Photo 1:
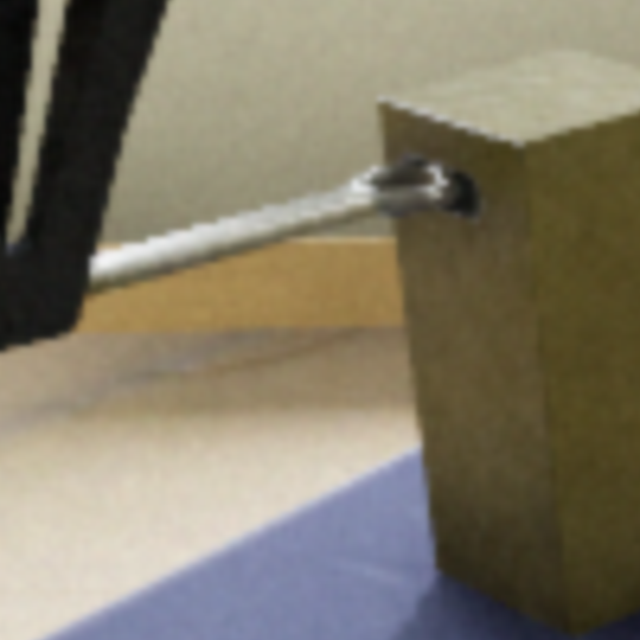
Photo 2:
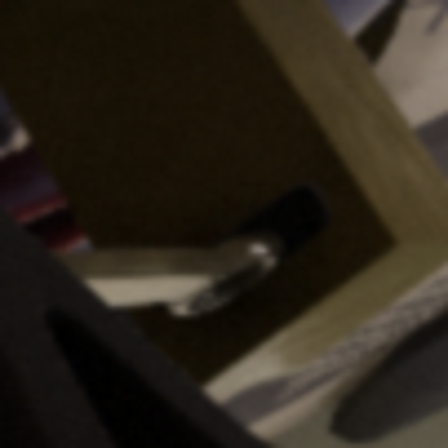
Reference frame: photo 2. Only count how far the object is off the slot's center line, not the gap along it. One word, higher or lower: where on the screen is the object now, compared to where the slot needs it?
lower
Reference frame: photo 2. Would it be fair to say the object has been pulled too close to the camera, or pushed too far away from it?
pushed
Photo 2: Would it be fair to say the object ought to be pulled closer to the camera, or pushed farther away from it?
pulled
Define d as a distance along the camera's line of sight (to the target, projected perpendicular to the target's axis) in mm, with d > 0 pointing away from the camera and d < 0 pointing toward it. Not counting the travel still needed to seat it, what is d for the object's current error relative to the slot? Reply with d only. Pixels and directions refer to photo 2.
1.7
